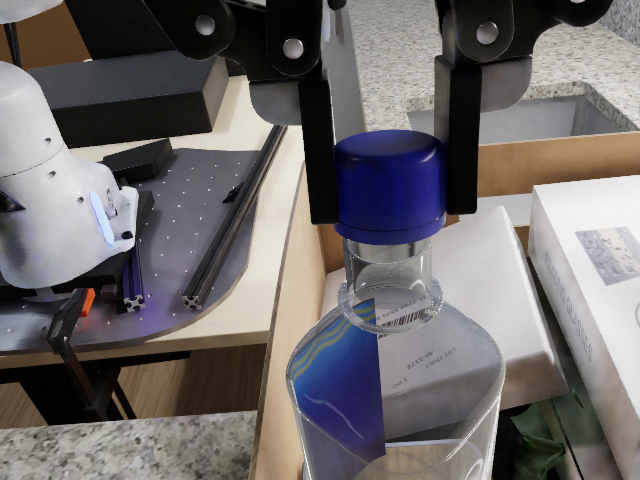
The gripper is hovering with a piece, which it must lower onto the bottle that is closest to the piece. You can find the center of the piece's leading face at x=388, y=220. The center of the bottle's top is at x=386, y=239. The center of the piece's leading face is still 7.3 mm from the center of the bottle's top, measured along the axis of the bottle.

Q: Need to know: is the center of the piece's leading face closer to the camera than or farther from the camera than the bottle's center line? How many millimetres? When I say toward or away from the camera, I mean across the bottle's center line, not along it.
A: Closer, 2 mm
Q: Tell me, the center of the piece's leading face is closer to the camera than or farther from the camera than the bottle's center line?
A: Closer
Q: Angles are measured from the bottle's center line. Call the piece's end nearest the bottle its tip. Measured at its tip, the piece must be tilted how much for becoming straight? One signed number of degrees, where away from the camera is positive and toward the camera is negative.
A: +9°
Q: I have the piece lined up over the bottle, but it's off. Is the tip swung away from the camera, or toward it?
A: Toward the camera.
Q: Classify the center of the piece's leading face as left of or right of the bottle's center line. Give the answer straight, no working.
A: Right
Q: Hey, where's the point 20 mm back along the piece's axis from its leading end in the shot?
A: x=385, y=150
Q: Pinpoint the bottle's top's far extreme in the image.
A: x=385, y=214
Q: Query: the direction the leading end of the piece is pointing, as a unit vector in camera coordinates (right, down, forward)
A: [0.09, 0.90, 0.44]
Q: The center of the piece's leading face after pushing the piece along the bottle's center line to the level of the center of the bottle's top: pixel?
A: x=389, y=242
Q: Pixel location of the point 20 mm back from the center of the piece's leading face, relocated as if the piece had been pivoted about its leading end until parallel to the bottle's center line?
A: x=385, y=155
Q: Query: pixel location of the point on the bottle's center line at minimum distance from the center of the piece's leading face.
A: x=385, y=217
